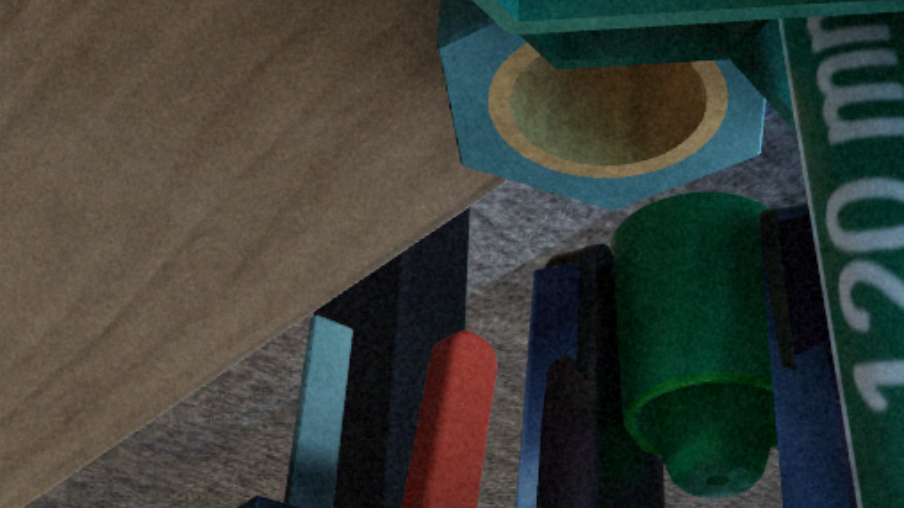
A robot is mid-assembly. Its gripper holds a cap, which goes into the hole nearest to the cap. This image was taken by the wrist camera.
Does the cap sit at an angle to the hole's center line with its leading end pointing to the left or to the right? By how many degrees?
0°
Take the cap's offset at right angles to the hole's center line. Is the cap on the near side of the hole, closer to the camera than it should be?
No
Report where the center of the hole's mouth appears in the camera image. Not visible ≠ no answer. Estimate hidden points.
[608, 105]
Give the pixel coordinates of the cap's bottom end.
[699, 245]
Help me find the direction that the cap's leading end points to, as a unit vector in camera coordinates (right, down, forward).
[-0.05, -0.77, 0.64]
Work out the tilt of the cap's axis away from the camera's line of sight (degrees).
55°
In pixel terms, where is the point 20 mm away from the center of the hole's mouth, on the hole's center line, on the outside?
[613, 259]
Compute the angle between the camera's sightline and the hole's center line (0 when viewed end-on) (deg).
49°
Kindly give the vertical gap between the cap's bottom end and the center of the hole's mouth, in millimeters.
13.6 mm
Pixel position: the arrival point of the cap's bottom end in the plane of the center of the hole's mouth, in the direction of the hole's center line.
[691, 146]
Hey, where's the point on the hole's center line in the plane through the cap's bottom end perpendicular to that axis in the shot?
[611, 206]
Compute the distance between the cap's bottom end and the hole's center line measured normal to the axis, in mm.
11.9 mm
